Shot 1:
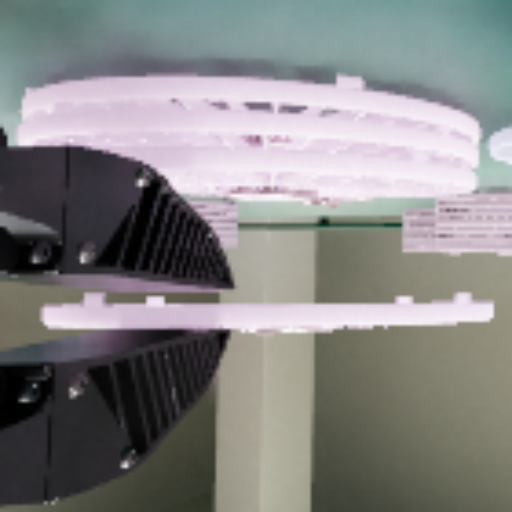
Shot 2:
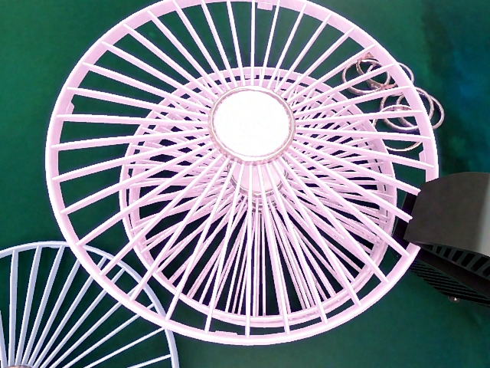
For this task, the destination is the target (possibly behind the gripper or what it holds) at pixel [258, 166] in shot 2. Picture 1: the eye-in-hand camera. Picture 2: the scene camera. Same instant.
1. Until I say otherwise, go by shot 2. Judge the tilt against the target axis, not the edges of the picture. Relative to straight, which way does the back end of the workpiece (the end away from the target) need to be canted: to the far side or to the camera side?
Far side
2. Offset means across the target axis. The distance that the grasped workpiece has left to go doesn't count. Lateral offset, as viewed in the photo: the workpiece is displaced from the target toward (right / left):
Left
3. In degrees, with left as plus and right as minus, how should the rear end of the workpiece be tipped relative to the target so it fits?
+4°
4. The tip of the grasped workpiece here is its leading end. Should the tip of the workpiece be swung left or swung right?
It should be swung right.
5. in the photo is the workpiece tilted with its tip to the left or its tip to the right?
left
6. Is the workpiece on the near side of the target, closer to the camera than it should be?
Yes
